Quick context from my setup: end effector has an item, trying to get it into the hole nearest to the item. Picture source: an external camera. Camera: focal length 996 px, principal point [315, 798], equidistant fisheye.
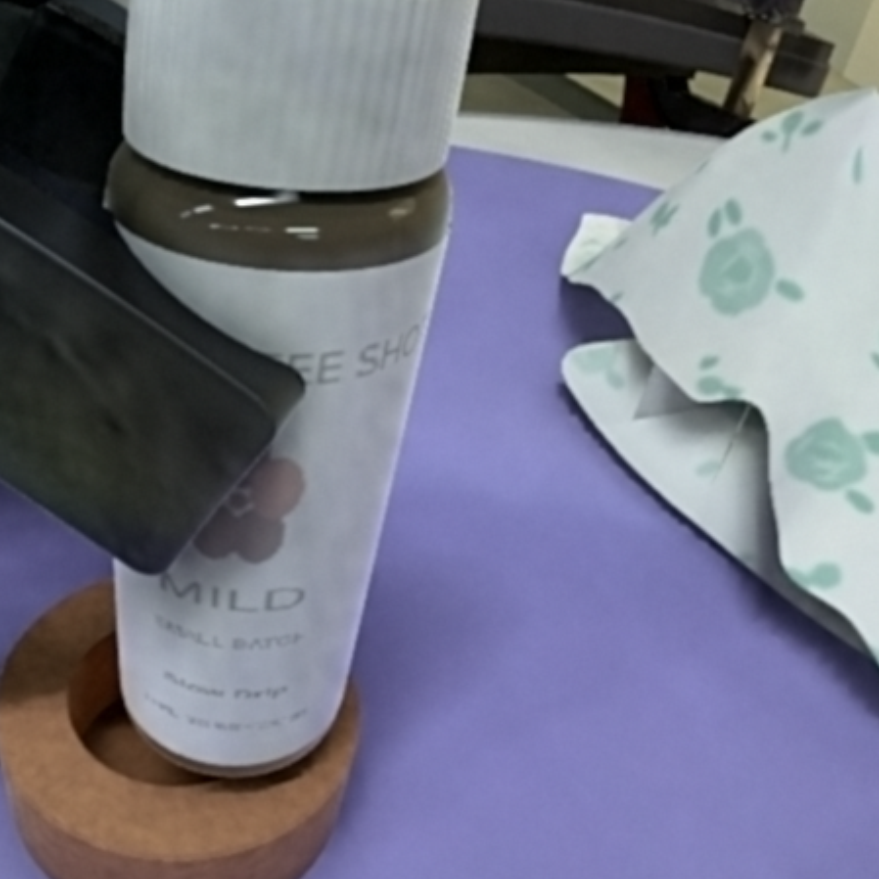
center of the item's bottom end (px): [231, 693]
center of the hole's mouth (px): [176, 695]
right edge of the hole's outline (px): [286, 701]
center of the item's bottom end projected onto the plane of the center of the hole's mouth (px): [229, 716]
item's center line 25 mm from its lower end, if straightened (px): [248, 522]
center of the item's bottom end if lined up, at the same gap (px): [177, 671]
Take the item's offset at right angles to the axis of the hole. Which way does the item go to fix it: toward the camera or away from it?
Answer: Away from the camera, 3 mm.
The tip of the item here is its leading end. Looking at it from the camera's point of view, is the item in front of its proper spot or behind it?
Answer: front
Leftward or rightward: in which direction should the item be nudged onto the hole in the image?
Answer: Leftward
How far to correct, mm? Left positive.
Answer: 6 mm
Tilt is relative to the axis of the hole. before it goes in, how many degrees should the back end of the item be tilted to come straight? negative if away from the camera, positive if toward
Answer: -1.7°
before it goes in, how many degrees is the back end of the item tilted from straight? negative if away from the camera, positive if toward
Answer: +1.7°
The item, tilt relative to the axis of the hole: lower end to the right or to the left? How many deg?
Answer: 0.6 deg right
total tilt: 1.8 deg
